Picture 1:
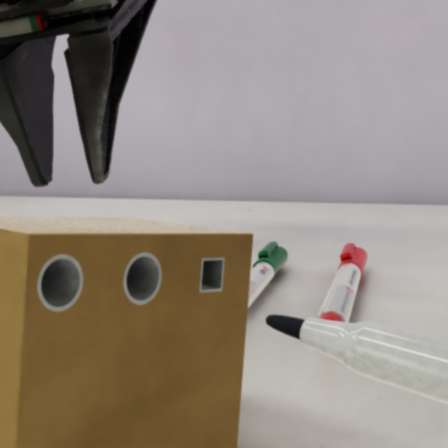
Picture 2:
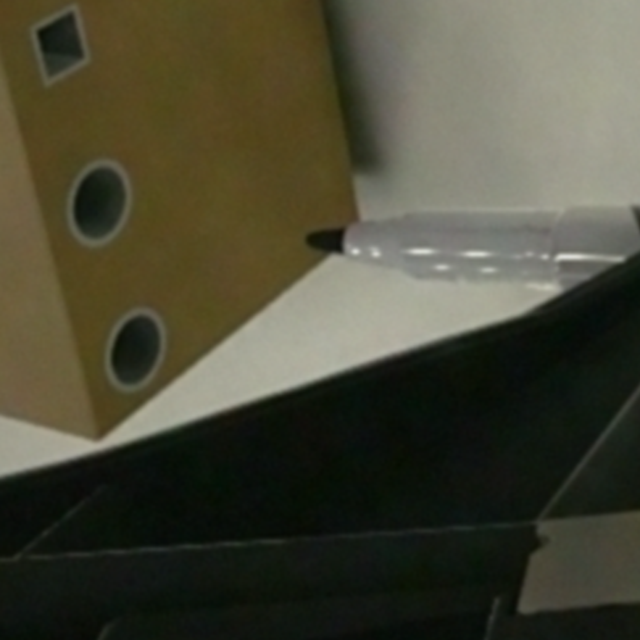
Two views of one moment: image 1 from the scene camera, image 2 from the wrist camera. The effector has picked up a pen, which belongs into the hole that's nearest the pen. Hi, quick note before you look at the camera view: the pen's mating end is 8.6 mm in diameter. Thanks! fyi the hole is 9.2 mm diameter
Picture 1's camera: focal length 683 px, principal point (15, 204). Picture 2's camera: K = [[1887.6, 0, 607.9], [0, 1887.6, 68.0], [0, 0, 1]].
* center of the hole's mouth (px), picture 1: (143, 278)
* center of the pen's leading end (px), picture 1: (266, 319)
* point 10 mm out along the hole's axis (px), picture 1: (179, 286)
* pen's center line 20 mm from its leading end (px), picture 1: (390, 355)
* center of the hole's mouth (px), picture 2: (99, 202)
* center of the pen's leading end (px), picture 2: (305, 240)
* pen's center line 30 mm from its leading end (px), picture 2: (525, 247)
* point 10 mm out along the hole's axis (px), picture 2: (160, 214)
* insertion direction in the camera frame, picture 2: [-0.87, -0.11, 0.48]
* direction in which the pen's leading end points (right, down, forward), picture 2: [-0.88, 0.02, 0.47]
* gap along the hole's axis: 30.8 mm
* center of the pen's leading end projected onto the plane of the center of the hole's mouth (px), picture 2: (111, 203)
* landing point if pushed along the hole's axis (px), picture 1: (138, 287)

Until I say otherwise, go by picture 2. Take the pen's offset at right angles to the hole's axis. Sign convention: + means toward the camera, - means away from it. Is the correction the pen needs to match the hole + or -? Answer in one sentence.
The correction is +.

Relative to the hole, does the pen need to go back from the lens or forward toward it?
Forward toward the lens, 2.1 mm.

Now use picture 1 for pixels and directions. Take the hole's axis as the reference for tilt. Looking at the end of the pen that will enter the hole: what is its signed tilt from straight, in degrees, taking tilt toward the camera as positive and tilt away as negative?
7°

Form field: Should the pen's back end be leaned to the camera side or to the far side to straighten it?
The back end should be leaned 7° to the camera side.
